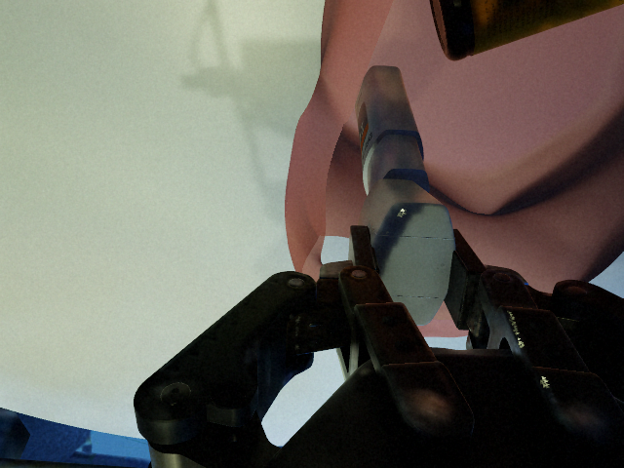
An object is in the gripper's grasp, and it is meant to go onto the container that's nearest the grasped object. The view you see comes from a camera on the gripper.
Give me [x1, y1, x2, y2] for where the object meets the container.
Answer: [330, 120, 570, 360]
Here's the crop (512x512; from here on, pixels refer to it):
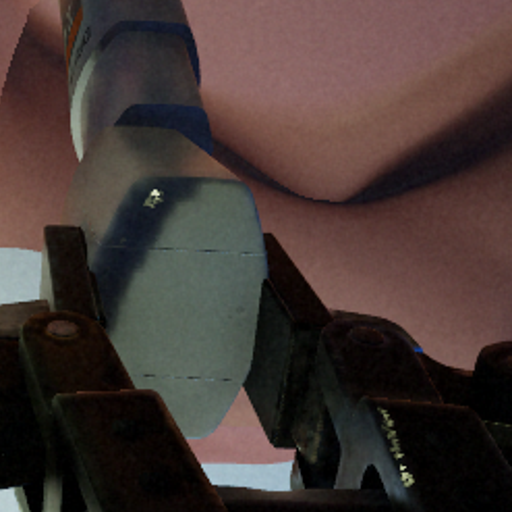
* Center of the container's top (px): (148, 180)
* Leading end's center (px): (129, 234)
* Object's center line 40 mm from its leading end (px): (170, 305)
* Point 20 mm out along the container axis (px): (161, 246)
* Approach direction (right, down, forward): [0.01, -0.70, 0.71]
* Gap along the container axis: 13.2 mm
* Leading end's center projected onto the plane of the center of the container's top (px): (122, 192)
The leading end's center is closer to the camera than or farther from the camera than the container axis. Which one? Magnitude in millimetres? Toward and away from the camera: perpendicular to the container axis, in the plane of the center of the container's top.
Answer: Farther, 2.0 mm
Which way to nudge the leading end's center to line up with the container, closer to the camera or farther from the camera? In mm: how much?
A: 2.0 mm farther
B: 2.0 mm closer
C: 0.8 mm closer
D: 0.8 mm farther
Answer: B
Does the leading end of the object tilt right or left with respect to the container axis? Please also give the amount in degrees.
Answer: Left, 7°
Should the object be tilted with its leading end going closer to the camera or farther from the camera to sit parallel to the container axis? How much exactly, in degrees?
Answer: Closer, 26°
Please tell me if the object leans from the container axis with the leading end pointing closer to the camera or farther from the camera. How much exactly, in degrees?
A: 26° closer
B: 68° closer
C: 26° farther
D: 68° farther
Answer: C
